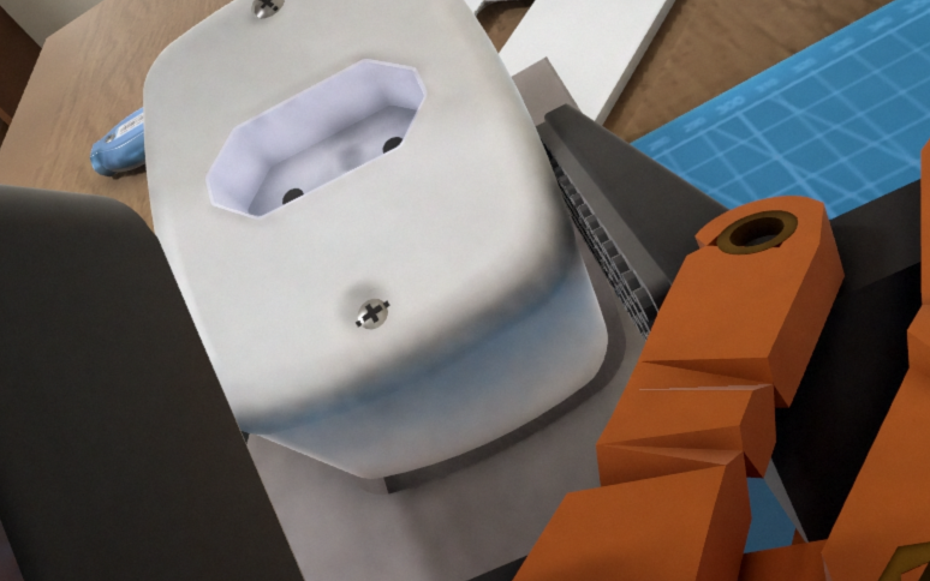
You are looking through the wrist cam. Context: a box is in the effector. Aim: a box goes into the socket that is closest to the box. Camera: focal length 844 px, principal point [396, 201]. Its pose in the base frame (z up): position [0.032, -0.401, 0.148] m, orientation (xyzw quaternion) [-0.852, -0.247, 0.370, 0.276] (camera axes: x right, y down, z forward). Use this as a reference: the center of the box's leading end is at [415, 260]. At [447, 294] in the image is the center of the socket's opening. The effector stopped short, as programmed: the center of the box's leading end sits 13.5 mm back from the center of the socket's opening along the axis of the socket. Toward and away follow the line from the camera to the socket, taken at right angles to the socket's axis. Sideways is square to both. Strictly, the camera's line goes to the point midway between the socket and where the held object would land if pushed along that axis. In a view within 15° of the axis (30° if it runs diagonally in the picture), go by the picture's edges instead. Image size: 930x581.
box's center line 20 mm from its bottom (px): [378, 216]
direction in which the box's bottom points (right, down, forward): [0.35, 0.46, 0.81]
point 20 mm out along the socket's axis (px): [400, 234]
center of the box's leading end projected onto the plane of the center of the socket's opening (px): [446, 300]
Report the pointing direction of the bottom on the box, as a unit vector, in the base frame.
[-0.31, 0.12, -0.94]
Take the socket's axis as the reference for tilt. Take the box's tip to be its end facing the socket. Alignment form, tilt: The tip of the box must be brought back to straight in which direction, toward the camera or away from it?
The tip must be brought back 19° toward the camera.
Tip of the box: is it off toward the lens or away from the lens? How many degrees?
Away from the lens, 19°
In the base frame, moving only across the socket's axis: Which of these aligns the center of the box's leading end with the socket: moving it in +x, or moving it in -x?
-x
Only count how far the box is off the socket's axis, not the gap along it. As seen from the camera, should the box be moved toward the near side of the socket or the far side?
far
